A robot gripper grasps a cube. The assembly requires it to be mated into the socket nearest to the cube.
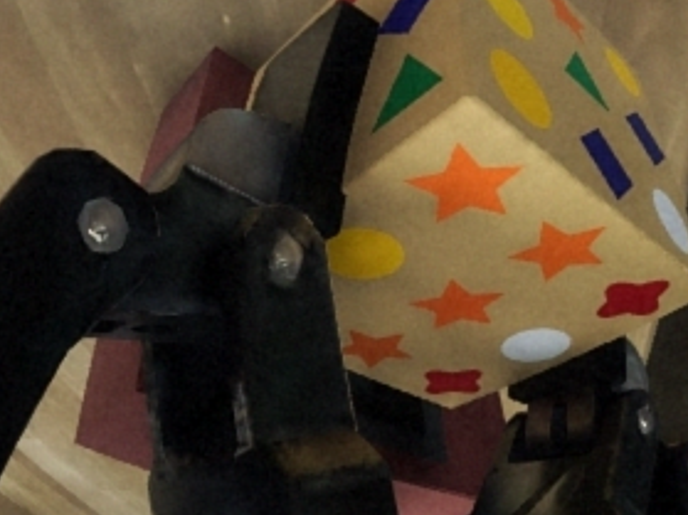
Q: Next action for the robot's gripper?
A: Swing the cube's rear end 4 degrees up in the image and 7 degrees farther from the camera, pivoting on its leading end. Move the cube 5.6 mm down in the image and 10.8 mm farther from the camera. Then guide it straight in.
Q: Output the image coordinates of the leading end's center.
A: [347, 239]
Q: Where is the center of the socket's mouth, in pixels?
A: [323, 292]
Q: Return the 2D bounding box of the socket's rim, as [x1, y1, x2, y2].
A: [199, 148, 427, 439]
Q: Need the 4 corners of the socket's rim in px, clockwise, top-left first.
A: [230, 148], [404, 252], [427, 439], [199, 351]
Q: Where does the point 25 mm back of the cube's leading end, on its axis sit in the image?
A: [438, 177]
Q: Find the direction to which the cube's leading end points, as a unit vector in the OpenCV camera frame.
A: [-0.71, 0.51, 0.48]
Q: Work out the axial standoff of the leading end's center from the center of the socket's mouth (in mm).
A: 21.1
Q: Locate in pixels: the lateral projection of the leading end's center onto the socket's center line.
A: [386, 243]
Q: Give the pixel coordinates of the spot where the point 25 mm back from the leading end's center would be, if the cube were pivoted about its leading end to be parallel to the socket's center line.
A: [438, 164]
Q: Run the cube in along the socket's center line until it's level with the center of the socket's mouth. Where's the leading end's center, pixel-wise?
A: [283, 291]
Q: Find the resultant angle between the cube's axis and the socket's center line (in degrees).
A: 8
